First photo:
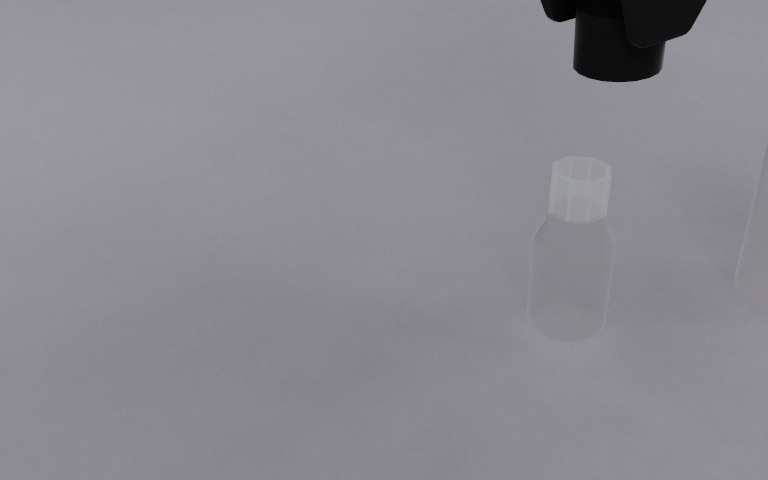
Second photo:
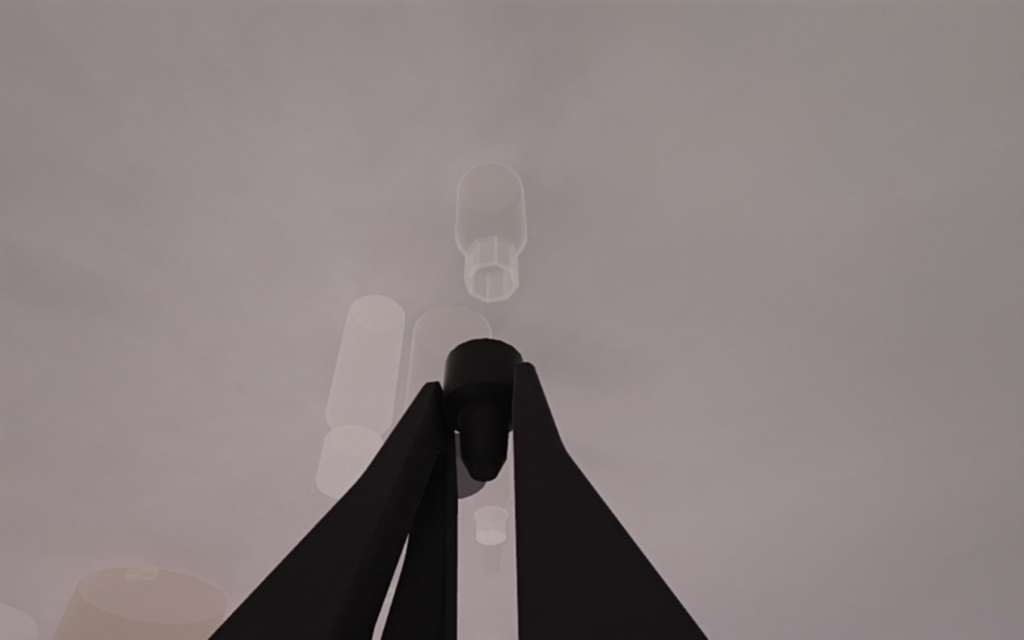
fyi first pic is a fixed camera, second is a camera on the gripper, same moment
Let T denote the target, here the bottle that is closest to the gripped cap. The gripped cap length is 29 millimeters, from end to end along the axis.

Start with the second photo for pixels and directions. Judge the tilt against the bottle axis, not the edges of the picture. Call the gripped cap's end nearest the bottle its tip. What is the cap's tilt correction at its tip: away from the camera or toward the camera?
The tip needs 3° toward the camera.

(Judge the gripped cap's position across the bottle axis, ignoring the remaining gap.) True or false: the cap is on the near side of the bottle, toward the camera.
False

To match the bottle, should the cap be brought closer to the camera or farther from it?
Closer

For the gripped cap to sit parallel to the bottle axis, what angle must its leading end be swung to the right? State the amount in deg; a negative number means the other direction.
-1

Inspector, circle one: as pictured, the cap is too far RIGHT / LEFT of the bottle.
Left

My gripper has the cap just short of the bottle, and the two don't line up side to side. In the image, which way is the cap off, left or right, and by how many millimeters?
Left, 1.8 mm

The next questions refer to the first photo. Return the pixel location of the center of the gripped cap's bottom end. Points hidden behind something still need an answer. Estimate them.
[616, 65]

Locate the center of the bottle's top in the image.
[582, 169]

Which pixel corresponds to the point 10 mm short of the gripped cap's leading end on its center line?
[621, 19]

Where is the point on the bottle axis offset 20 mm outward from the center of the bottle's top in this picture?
[591, 86]

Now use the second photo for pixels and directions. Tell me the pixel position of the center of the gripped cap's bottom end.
[484, 367]

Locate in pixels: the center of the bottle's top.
[491, 282]

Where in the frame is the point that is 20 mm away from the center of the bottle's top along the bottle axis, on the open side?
[492, 339]

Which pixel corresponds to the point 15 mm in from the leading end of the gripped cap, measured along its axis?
[483, 417]

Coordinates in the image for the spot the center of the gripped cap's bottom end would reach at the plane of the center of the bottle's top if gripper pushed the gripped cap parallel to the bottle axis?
[484, 296]

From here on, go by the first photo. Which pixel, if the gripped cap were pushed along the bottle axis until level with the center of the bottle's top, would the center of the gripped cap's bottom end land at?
[604, 168]
